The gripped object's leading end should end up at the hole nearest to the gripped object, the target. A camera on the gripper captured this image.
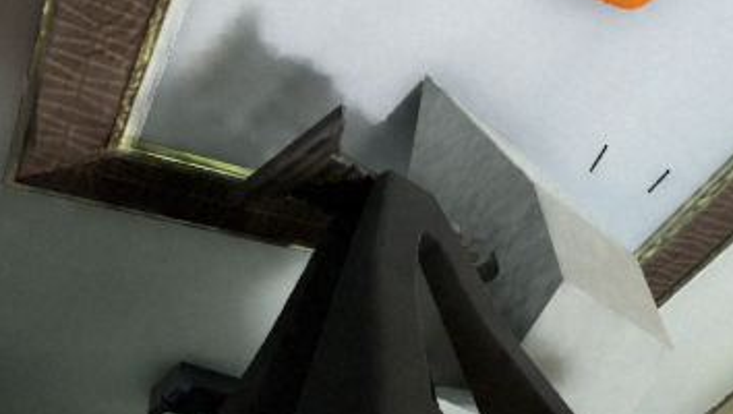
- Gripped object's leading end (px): (468, 260)
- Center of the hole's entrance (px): (467, 281)
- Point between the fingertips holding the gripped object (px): (382, 204)
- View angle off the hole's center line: 47 degrees
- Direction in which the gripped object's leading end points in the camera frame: [0.67, 0.46, 0.58]
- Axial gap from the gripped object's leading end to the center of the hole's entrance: 2.9 mm
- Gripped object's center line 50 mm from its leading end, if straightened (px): (301, 160)
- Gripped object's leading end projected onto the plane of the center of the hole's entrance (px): (476, 265)
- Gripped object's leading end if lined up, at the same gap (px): (459, 276)

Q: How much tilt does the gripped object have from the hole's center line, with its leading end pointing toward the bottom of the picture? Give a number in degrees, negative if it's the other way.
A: -1

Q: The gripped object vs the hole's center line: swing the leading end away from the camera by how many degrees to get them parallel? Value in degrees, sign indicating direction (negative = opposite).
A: -1
